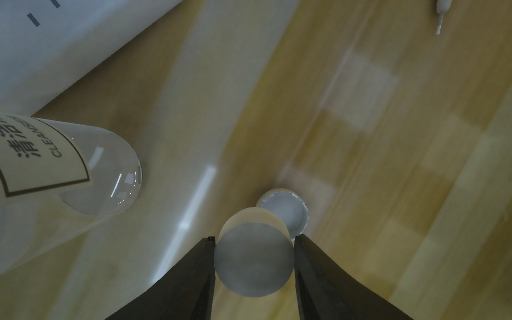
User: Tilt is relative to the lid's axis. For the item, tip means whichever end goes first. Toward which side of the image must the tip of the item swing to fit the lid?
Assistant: Left
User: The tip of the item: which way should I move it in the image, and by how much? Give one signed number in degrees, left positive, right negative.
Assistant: 5°
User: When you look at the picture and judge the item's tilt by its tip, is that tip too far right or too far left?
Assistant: The tip is too far right.
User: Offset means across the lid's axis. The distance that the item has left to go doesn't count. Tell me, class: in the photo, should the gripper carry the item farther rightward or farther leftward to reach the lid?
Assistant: It should carry it farther rightward.
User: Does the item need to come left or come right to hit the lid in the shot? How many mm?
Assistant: Right, 17.8 mm
